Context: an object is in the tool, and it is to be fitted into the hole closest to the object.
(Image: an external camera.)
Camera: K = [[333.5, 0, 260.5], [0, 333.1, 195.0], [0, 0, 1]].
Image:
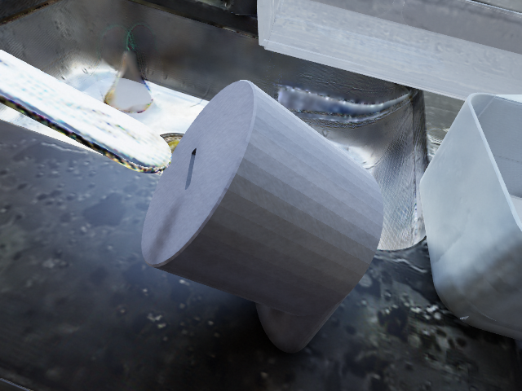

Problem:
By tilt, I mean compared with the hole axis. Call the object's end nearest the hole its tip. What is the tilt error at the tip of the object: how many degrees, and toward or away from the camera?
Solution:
5° toward the camera
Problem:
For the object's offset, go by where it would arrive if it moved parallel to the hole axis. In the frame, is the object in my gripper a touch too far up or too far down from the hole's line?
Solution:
down
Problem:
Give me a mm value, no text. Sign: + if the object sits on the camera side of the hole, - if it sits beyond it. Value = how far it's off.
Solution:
5
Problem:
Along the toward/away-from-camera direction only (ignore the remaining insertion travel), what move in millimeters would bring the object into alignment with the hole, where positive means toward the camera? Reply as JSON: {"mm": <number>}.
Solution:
{"mm": -5}
